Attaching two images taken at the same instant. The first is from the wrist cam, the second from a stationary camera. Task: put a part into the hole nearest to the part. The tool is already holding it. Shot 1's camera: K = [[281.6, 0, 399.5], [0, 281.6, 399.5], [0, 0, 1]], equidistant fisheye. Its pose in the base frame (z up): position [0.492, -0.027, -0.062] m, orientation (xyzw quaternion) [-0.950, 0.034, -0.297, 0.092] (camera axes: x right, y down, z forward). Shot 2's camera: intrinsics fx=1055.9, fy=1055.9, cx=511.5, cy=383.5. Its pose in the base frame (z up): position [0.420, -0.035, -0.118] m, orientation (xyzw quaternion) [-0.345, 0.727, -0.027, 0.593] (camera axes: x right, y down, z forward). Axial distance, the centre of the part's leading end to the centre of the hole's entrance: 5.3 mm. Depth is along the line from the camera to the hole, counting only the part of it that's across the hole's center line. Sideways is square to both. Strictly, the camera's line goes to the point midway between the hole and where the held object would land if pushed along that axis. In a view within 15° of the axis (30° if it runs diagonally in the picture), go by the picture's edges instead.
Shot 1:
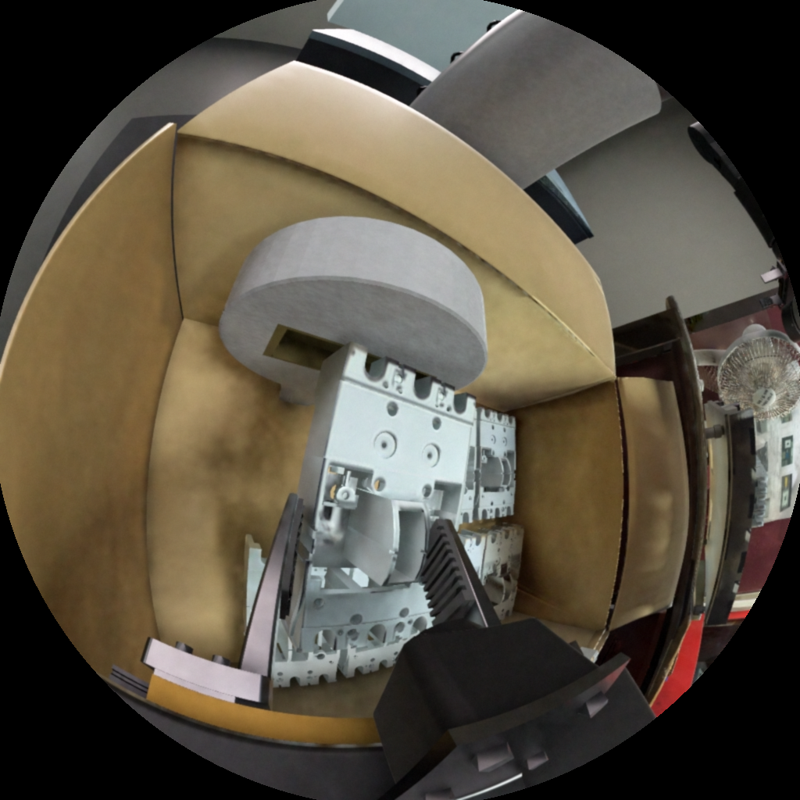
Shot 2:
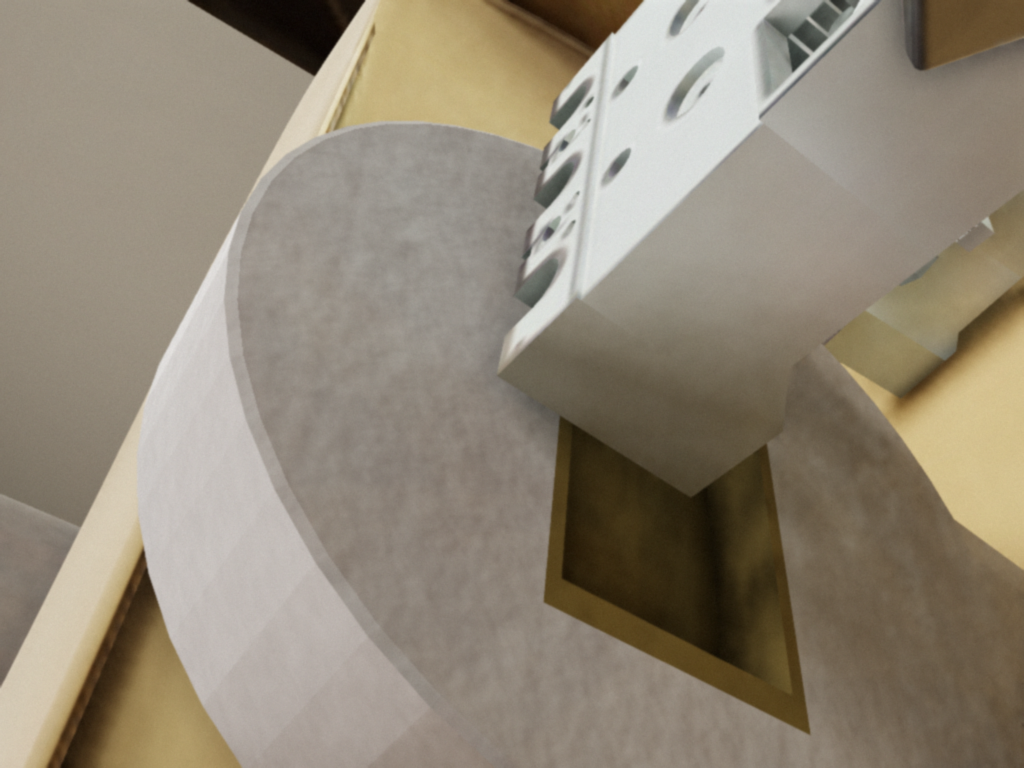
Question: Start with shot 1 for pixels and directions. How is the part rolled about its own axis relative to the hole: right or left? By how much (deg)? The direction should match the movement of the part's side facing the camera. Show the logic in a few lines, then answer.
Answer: Across its leading end, its midline runs from [335, 352] to [454, 400]
Matched to the hole, that would run from [335, 351] to [454, 400]
So it's rolled about 1° left
Answer: 1° left

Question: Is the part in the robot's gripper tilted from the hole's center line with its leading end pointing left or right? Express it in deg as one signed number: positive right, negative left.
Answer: 6

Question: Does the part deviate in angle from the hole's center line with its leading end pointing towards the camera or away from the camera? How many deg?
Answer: 1° towards

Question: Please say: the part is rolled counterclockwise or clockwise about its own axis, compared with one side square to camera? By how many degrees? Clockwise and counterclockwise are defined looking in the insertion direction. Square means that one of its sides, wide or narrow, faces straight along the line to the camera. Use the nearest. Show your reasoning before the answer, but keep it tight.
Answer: Across its leading end, its midline runs from [335, 352] to [454, 400]
Square to the camera, that would run from [330, 366] to [474, 392]
So it's rolled about 33° clockwise
Answer: 33° clockwise
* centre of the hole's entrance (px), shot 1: [349, 365]
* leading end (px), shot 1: [402, 379]
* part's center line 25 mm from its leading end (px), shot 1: [394, 427]
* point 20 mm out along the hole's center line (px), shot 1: [345, 402]
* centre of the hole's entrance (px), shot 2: [672, 431]
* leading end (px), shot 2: [612, 272]
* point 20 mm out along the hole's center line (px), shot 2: [762, 341]
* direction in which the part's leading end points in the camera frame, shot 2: [-0.58, 0.55, 0.59]
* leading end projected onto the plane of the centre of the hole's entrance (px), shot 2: [593, 295]
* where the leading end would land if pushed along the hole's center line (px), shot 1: [403, 369]
